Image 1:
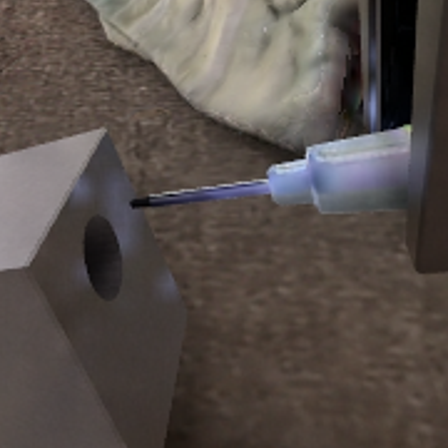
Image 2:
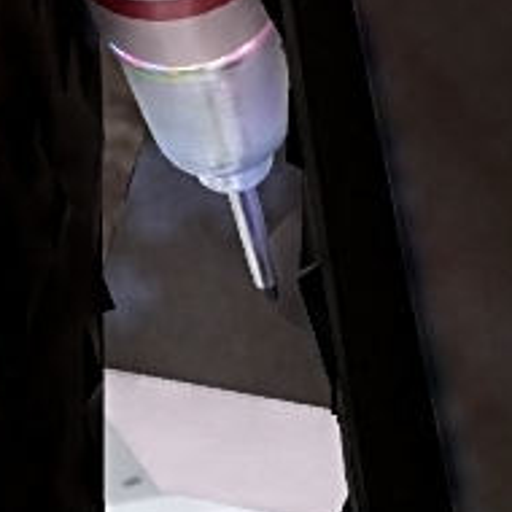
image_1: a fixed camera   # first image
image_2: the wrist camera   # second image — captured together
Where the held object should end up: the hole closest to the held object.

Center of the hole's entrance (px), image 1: (104, 257)
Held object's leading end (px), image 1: (129, 204)
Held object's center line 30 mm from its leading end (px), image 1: (367, 173)
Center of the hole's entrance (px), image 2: (337, 265)
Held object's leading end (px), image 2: (271, 297)
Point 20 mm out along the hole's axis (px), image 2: (326, 155)
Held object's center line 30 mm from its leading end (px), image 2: (207, 62)
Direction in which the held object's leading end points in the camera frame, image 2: [0.09, 0.63, 0.77]
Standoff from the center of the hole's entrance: 5.4 mm
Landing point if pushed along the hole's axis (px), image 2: (276, 321)
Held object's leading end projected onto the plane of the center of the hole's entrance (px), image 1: (96, 210)
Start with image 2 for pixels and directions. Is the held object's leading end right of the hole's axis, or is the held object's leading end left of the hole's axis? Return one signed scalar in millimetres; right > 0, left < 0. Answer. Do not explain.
-5.7
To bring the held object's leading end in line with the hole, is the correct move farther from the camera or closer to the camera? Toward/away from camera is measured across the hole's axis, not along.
Farther
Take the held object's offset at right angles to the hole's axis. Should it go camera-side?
No.
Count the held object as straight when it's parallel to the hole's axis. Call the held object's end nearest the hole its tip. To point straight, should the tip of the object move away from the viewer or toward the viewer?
away
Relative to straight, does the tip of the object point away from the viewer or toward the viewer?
toward
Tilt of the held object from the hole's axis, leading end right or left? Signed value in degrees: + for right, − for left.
+1
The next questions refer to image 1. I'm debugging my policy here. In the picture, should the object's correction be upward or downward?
Downward
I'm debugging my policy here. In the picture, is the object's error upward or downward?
Upward
